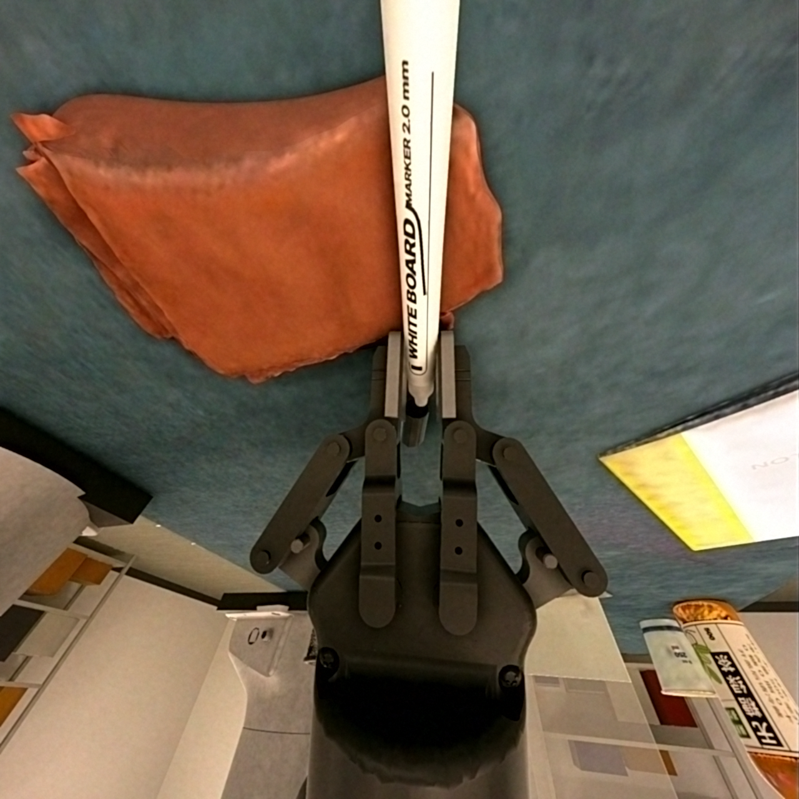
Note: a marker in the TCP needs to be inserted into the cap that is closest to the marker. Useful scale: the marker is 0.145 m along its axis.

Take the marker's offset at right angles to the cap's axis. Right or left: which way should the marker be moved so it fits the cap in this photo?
left

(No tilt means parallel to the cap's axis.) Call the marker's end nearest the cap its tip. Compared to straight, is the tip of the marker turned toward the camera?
No

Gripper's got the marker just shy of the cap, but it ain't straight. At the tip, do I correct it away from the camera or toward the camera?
Toward

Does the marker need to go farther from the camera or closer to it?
Farther from the camera, by 2.4 mm.

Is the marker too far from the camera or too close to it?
Too close to the camera, by 2.4 mm.

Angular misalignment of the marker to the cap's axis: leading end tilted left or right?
Right

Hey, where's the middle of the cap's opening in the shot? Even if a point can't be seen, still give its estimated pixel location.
(416, 408)

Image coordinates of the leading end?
(421, 408)

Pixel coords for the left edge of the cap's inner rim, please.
(404, 406)

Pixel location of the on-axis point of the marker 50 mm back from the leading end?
(420, 336)

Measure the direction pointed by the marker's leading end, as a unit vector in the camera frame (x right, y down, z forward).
[0.06, 0.64, 0.77]

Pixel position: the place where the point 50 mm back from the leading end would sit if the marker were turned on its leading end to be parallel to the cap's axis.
(433, 335)

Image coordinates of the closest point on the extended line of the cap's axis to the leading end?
(416, 404)
